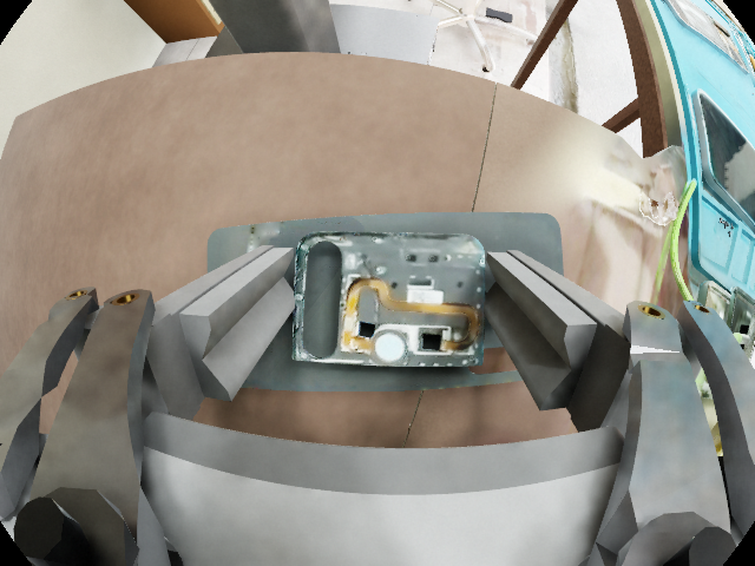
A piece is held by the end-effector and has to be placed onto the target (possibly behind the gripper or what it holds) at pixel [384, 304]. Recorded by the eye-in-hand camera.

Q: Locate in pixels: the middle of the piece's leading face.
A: [388, 298]
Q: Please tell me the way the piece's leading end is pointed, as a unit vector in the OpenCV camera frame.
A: [0.05, 0.07, 1.00]
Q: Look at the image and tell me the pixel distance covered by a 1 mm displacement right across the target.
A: 2.6
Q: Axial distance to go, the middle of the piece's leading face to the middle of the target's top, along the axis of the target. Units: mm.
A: Unclear when looking along the axis: about 5 to 18 mm. A look from the side would help.
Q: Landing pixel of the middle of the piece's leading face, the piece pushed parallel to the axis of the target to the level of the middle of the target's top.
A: [389, 297]
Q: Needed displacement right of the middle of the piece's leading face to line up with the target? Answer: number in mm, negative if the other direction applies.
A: -1.9
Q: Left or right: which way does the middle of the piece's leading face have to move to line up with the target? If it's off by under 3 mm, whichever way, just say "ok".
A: ok
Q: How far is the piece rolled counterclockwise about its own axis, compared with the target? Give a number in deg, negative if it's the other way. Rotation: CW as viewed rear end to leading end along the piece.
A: -4
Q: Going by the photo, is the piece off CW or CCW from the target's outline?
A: It's off 4° CW.
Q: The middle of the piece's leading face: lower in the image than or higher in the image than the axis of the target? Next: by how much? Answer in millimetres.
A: 2.7 mm higher
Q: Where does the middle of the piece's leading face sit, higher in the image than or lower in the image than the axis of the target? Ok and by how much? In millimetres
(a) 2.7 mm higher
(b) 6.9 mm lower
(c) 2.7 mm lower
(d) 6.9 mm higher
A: a
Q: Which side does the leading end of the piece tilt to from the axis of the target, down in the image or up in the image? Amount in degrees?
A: 4° down
